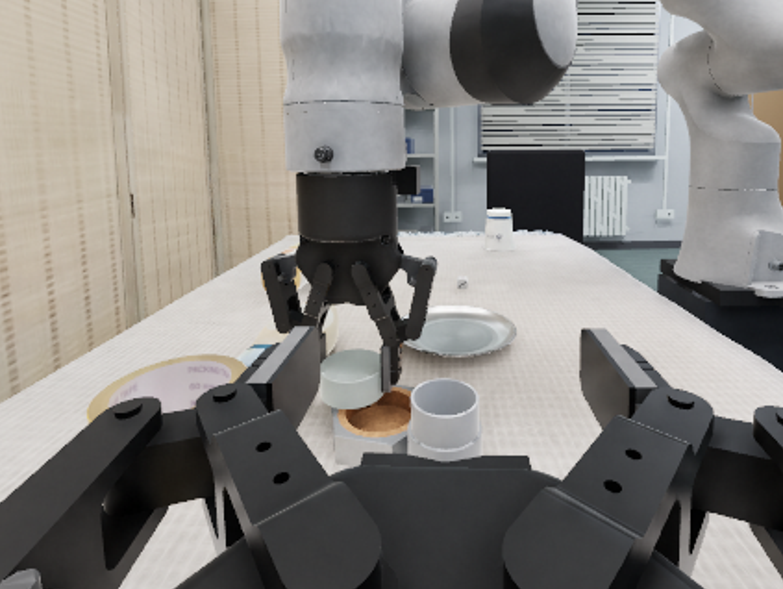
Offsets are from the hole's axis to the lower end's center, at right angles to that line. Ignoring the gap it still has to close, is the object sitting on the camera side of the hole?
No
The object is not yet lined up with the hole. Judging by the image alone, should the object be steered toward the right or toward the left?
Toward the right
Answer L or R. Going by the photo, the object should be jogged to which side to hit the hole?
R
